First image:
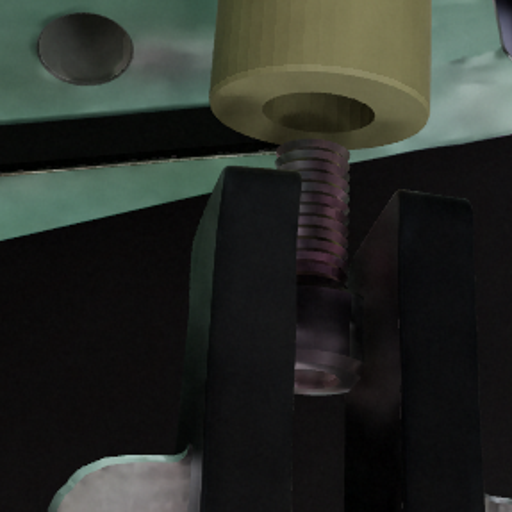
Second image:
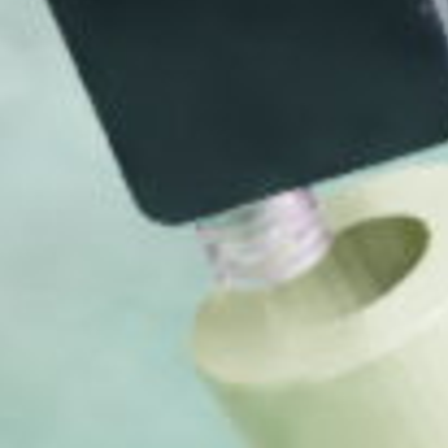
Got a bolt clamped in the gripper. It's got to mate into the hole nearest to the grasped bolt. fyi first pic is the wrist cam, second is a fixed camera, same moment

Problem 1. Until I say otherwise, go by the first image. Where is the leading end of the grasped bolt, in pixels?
(312, 154)
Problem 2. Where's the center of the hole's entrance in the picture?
(318, 113)
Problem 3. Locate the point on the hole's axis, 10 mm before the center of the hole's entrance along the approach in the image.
(313, 205)
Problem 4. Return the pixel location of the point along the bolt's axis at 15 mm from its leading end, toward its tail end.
(307, 292)
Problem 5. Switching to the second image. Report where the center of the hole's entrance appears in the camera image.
(347, 270)
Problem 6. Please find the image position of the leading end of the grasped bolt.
(274, 255)
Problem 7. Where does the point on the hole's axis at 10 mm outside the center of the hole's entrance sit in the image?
(279, 147)
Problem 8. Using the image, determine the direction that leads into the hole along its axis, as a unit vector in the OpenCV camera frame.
[0.39, 0.82, 0.41]
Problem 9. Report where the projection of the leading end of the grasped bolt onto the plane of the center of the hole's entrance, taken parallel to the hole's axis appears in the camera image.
(297, 295)
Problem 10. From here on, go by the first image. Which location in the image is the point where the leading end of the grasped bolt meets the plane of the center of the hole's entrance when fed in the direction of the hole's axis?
(314, 125)
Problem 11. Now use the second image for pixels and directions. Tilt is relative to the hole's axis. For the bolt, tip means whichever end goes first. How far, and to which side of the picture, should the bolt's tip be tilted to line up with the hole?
5° to the right
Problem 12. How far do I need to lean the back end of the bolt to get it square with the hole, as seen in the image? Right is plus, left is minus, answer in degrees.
-5°
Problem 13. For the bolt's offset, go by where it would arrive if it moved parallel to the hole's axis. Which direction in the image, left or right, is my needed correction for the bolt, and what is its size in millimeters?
Right, 4 mm
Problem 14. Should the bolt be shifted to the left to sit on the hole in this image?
No
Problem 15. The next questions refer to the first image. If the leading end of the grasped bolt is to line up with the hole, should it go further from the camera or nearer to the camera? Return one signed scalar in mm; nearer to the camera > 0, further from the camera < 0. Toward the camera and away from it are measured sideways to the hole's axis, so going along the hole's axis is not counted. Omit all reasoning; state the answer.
4
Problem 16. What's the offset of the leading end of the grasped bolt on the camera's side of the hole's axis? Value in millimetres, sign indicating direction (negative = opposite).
-4
